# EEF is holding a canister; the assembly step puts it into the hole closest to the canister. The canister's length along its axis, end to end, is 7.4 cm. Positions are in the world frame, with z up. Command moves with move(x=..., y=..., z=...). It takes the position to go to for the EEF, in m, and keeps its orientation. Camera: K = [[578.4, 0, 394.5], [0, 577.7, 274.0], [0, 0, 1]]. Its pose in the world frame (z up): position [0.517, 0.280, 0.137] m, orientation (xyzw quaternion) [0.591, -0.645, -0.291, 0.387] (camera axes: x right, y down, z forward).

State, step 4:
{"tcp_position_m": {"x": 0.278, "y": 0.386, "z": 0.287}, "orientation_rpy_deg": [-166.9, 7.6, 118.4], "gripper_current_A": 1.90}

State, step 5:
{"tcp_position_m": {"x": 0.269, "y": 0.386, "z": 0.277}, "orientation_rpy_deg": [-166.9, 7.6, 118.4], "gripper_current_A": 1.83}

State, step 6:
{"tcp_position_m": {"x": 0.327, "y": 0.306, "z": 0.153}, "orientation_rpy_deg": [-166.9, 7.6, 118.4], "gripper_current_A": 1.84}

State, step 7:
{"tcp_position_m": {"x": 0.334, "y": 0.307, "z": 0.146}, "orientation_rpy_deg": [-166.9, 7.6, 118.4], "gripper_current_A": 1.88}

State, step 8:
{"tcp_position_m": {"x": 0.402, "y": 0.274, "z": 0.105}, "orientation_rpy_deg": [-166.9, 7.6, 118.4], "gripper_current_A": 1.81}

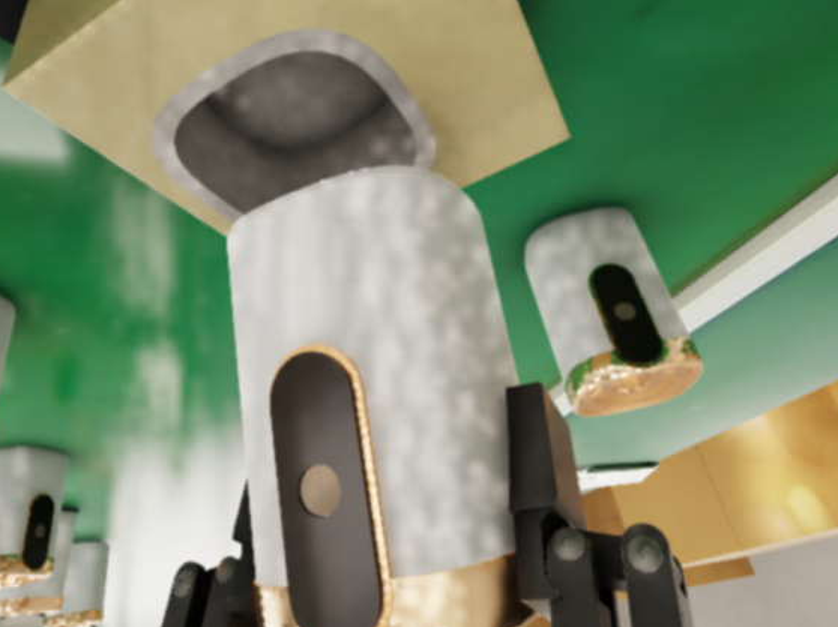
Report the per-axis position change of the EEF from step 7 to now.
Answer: {"x": 0.068, "y": -0.033, "z": -0.041}
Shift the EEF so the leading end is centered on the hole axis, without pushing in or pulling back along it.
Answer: move(x=0.403, y=0.285, z=0.105)
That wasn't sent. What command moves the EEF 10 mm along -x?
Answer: move(x=0.392, y=0.274, z=0.105)
